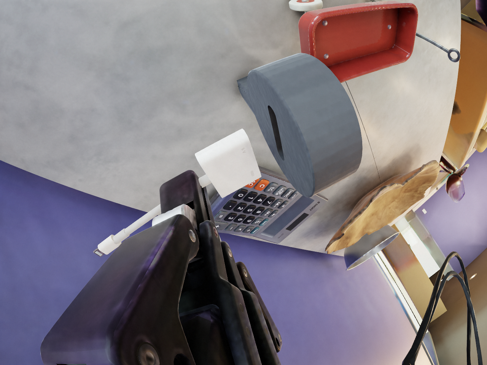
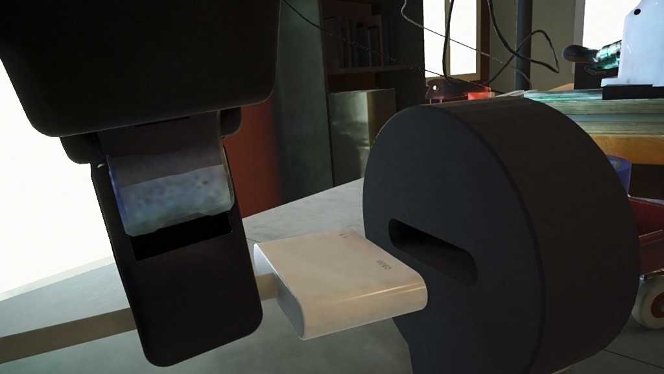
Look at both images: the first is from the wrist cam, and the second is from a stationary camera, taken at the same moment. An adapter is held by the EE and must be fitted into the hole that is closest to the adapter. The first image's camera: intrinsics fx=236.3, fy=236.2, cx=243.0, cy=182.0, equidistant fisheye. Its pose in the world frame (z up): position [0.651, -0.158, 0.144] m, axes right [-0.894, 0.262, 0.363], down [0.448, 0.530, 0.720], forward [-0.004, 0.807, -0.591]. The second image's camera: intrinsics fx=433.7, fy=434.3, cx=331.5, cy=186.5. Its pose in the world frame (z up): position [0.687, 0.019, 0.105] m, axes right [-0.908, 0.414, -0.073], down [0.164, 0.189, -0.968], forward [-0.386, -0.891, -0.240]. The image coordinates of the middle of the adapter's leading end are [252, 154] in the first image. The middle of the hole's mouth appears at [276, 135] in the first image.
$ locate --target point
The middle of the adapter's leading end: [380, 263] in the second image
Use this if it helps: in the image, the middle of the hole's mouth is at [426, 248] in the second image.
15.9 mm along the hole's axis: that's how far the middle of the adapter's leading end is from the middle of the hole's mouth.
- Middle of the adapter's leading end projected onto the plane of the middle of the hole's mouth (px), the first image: [279, 142]
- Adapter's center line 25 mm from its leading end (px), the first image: [211, 177]
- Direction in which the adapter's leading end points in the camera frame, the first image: [0.88, -0.48, 0.05]
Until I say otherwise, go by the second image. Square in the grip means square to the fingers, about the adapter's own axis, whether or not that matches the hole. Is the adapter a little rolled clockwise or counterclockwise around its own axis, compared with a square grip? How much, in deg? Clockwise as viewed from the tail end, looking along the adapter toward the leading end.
4° clockwise
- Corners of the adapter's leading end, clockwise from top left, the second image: [346, 224], [428, 278], [426, 315], [346, 252]
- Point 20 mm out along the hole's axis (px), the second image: [357, 266]
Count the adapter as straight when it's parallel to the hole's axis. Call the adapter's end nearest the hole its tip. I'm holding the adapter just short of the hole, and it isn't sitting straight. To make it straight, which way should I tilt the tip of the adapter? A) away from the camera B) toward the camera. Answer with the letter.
B
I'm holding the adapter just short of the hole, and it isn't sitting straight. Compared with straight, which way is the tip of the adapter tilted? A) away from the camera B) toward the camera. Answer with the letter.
A
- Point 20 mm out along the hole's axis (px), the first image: [242, 151]
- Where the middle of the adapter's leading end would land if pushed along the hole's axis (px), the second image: [436, 249]
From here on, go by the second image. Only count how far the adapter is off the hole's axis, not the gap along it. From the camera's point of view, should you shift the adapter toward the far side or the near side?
The far side
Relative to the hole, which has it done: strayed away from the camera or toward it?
toward
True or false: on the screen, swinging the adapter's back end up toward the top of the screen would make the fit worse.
True
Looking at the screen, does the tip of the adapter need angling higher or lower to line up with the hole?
Higher
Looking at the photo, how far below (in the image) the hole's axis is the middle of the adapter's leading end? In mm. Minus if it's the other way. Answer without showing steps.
0.7
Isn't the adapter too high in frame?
No
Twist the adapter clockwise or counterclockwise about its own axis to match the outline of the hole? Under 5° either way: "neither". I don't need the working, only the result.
neither
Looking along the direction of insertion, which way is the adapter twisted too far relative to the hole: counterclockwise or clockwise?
clockwise
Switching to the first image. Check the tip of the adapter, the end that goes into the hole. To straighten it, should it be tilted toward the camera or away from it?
Toward the camera
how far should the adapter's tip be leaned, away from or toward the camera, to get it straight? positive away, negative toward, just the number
-2°
